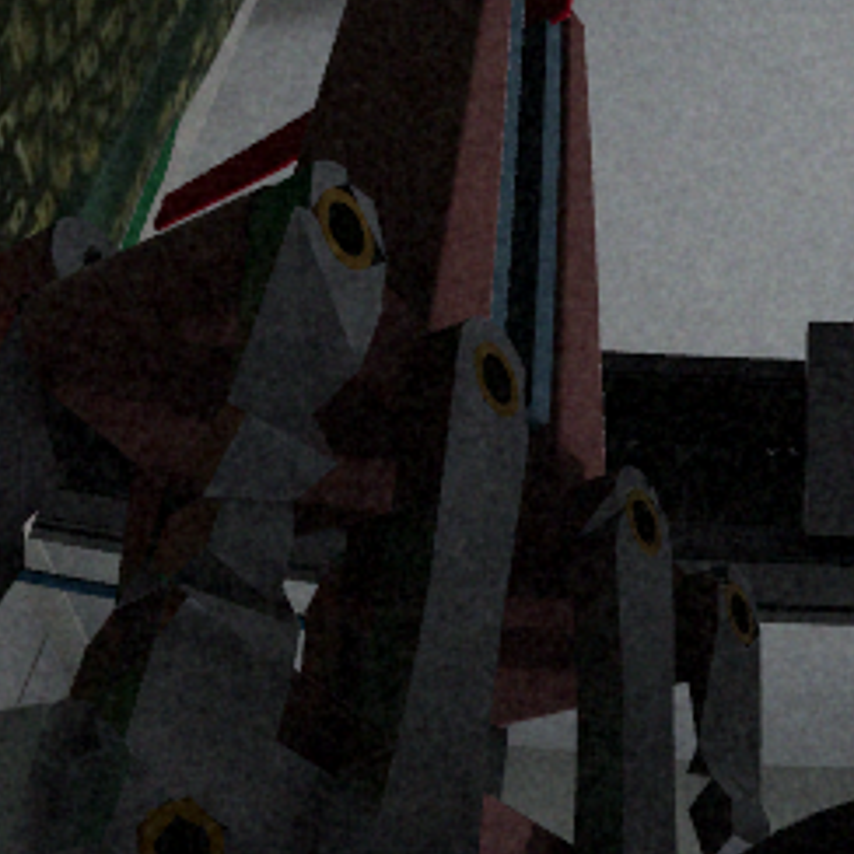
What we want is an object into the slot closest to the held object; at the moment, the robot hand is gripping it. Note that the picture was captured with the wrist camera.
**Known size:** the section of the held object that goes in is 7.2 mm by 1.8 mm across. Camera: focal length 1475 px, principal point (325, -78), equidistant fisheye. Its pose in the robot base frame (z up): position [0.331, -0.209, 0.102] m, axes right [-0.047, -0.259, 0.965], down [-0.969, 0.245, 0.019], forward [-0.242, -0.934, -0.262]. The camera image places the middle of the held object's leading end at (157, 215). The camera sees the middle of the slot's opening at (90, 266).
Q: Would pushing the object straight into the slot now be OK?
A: Not yet. Shift the object 2 mm toward the bottom of the picture and 4 mm toward the viewer. Then guide it straight in.
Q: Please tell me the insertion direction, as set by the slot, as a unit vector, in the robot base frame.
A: [-0.53, 0.00, -0.85]
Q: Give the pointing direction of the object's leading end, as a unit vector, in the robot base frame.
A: [-0.53, 0.01, -0.85]
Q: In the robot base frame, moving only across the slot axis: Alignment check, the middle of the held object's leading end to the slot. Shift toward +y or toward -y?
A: +y
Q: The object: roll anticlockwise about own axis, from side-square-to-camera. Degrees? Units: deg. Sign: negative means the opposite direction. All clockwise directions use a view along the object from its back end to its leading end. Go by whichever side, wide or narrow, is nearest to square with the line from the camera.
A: 30
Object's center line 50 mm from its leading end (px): (481, 33)
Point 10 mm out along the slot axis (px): (146, 236)
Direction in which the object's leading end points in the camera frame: [-0.79, 0.50, 0.34]
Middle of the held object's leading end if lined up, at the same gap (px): (149, 234)
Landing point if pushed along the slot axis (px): (99, 247)
